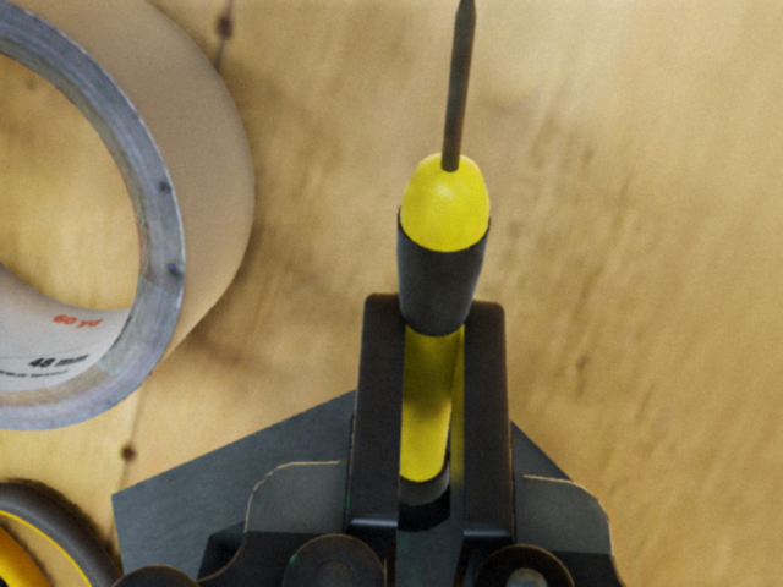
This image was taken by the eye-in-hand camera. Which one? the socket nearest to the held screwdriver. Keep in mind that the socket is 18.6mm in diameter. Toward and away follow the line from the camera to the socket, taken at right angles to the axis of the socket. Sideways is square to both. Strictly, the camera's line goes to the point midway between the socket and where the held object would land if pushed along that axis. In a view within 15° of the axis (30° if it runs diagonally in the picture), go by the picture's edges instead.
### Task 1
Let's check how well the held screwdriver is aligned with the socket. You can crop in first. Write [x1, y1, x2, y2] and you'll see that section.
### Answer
[270, 330, 510, 570]
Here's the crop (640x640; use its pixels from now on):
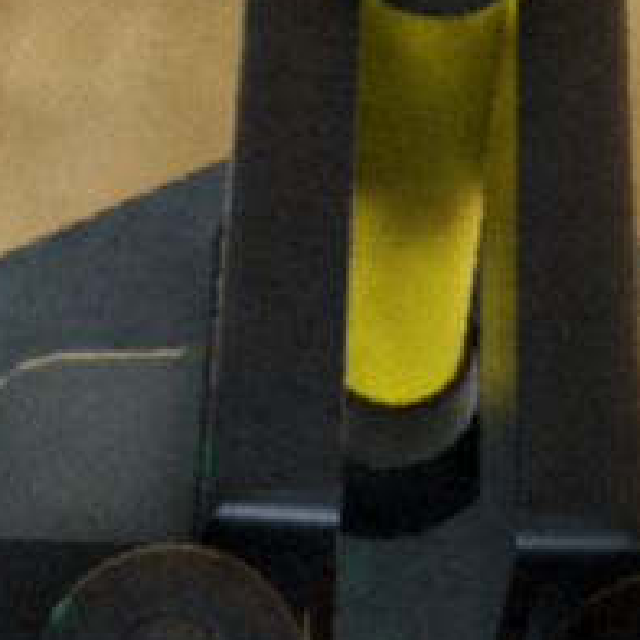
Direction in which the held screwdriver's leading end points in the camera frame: [-0.03, 0.60, 0.80]
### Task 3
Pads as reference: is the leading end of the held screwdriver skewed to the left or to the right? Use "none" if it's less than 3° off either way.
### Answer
none
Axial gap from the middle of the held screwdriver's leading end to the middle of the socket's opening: 3.0 mm
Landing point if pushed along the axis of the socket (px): [395, 413]
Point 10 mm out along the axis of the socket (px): [361, 356]
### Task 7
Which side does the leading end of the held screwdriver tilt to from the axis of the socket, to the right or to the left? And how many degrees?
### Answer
Left, 13°
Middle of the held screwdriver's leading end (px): [387, 396]
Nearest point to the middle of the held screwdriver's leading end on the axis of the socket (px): [381, 398]
